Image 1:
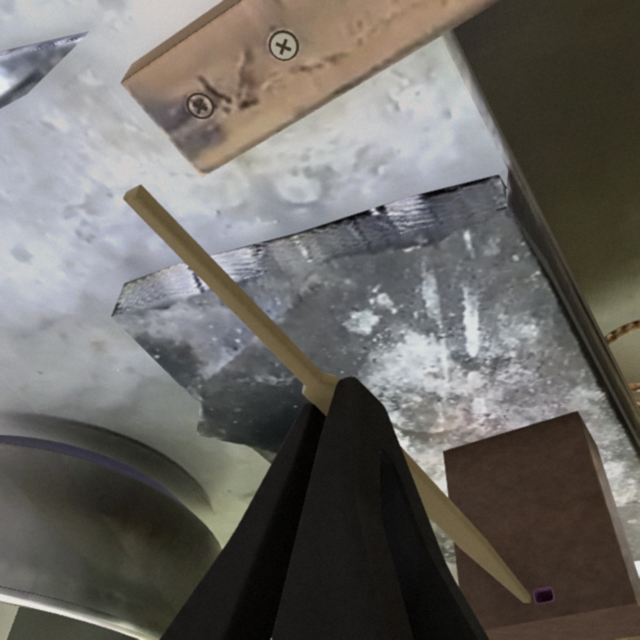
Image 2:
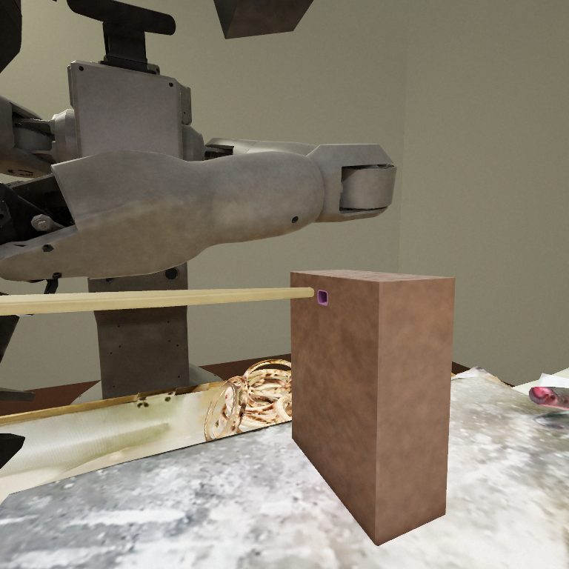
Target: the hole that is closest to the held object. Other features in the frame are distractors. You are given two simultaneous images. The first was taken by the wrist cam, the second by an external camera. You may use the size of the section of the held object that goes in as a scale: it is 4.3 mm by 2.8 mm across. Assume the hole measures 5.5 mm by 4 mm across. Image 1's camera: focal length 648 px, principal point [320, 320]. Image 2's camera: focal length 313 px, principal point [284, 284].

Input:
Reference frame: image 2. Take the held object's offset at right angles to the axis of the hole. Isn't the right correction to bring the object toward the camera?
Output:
No
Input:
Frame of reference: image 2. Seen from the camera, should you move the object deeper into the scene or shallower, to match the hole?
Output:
Deeper
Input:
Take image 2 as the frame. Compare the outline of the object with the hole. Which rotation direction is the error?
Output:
Clockwise
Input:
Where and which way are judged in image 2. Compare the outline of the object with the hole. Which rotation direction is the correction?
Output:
Counterclockwise
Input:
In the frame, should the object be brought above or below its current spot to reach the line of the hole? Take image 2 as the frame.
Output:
Below
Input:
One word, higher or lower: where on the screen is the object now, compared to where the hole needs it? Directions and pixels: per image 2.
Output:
higher
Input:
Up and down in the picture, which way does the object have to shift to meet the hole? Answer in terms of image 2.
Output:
Down
